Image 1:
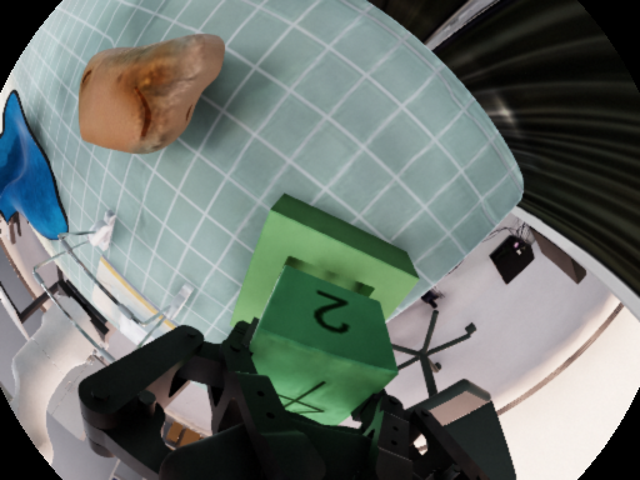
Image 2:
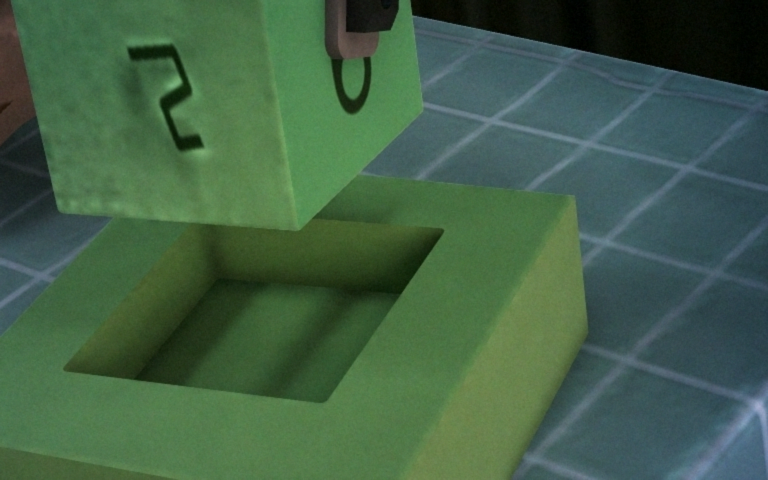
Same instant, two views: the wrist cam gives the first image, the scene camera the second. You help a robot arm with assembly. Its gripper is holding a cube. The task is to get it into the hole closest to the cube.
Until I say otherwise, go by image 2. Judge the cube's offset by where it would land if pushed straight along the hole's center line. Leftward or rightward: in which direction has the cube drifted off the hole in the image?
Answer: Rightward
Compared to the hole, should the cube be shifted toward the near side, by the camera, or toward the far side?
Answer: Toward the near side, 12.9 mm.
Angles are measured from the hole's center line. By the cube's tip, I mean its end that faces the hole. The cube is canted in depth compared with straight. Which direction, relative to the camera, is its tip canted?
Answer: Toward the camera
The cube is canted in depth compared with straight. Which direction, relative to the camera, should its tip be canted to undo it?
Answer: Away from the camera
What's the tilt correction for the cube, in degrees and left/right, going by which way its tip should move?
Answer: 2° right
